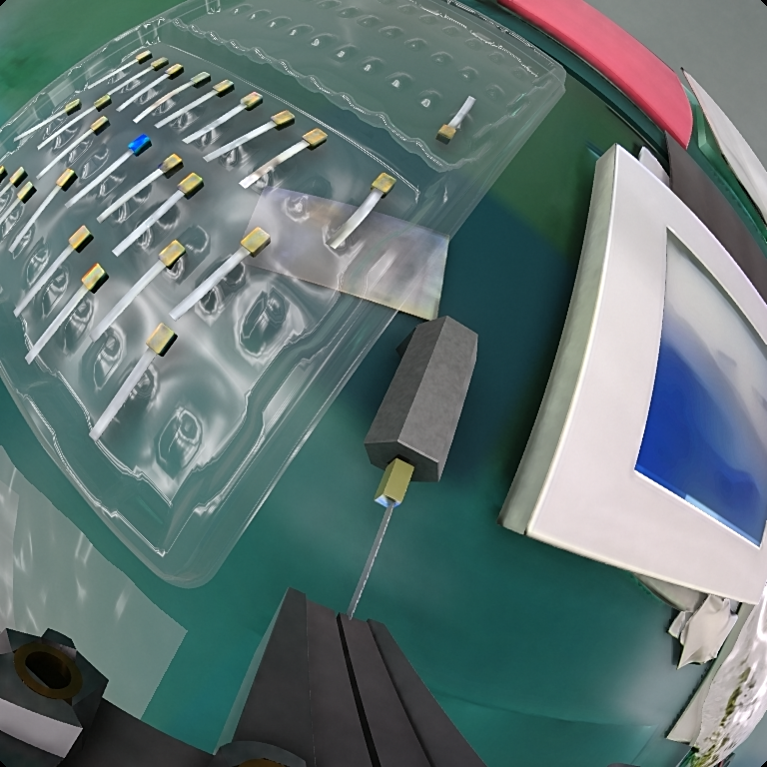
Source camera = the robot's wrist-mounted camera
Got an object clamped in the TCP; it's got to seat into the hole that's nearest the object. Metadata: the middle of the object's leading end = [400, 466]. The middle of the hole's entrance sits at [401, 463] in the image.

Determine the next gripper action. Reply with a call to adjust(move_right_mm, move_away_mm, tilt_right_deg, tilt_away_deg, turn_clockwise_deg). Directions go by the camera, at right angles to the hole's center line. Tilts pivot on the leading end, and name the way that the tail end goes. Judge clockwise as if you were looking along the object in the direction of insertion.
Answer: adjust(0.1, 2.6, -1, 2, 2)

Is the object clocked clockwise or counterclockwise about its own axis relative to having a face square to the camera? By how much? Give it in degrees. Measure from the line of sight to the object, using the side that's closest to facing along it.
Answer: 14° clockwise

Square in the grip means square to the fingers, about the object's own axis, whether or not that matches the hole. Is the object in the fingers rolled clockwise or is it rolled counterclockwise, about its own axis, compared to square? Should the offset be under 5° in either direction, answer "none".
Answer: none
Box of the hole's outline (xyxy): [386, 453, 418, 472]
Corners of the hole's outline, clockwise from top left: [386, 463], [398, 453], [418, 464], [404, 472]
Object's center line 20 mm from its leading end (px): [375, 531]
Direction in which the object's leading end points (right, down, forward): [0.34, -0.73, 0.60]
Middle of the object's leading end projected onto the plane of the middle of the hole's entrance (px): [403, 460]
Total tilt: 2°
